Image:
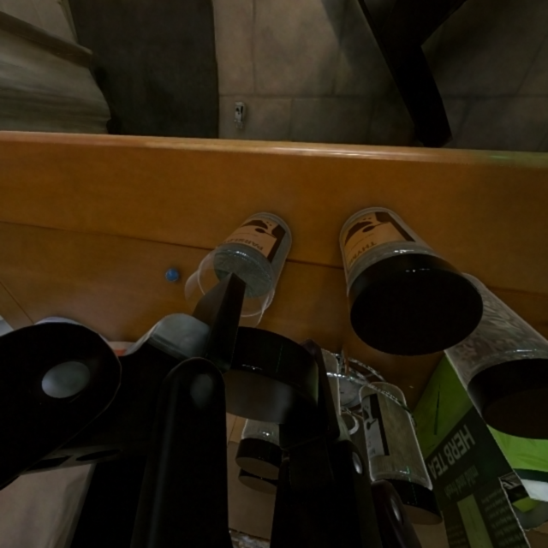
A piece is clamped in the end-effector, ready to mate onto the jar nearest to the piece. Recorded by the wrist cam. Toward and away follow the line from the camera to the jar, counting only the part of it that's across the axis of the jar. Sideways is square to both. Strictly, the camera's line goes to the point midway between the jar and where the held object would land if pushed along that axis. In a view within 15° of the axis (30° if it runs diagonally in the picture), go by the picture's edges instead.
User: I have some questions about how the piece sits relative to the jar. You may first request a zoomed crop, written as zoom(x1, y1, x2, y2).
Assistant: zoom(130, 180, 420, 470)
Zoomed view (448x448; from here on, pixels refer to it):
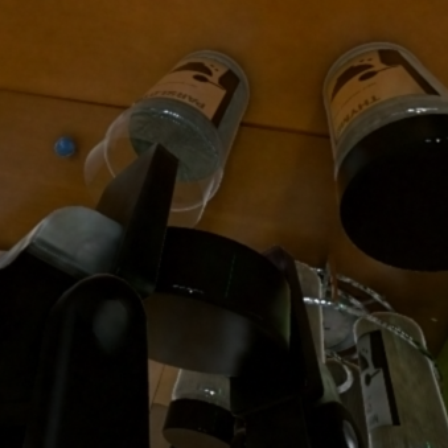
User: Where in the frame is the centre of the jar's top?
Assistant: (159, 166)
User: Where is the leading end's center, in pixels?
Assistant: (195, 282)
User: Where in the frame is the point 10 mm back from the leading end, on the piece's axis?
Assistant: (185, 326)
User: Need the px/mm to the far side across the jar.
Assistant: 2.1
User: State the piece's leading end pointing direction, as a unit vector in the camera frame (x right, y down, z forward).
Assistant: [0.17, -0.63, 0.76]
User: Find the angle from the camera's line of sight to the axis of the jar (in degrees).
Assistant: 42
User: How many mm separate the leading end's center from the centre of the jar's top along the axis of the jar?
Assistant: 38.7 mm
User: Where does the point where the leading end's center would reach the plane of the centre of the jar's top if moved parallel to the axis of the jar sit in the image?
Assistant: (227, 183)
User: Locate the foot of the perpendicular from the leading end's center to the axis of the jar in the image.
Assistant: (101, 254)
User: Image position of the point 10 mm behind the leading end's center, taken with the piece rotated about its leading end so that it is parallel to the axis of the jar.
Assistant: (182, 323)
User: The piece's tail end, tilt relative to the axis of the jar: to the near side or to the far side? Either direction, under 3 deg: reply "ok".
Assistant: far side
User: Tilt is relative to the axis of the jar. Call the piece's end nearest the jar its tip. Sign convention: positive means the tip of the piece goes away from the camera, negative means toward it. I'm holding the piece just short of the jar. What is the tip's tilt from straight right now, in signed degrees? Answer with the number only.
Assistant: -6
